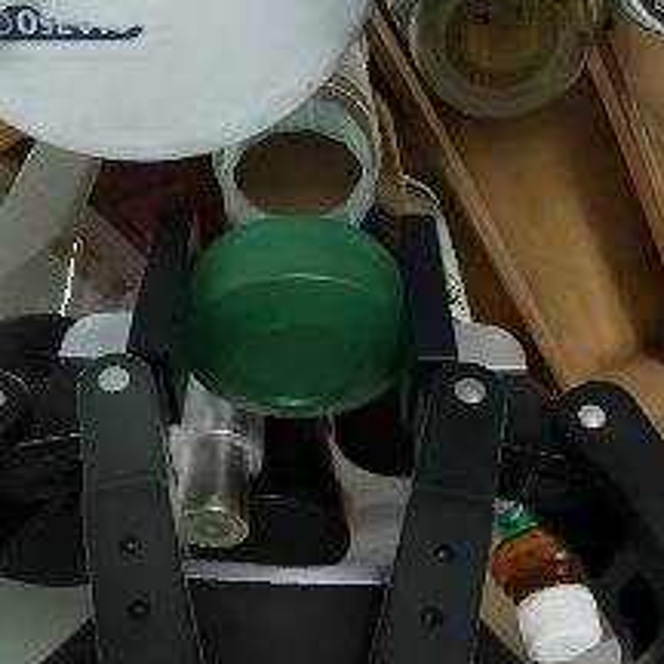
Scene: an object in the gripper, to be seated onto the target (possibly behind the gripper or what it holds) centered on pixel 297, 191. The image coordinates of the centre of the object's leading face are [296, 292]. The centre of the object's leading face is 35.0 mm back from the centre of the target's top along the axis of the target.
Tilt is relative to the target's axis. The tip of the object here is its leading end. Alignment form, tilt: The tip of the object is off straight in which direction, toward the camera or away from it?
The tip is off straight by 7.4° toward the camera.

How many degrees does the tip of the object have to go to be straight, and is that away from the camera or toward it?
7.4°, away from the camera

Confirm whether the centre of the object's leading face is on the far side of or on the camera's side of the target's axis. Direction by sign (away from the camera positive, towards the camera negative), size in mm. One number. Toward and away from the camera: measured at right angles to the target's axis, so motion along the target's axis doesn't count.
0
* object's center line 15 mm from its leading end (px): [297, 354]
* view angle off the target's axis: 33.1°
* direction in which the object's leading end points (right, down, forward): [-0.05, -0.61, 0.79]
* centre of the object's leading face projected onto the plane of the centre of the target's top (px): [295, 191]
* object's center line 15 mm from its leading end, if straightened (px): [297, 347]
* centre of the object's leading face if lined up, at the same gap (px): [299, 292]
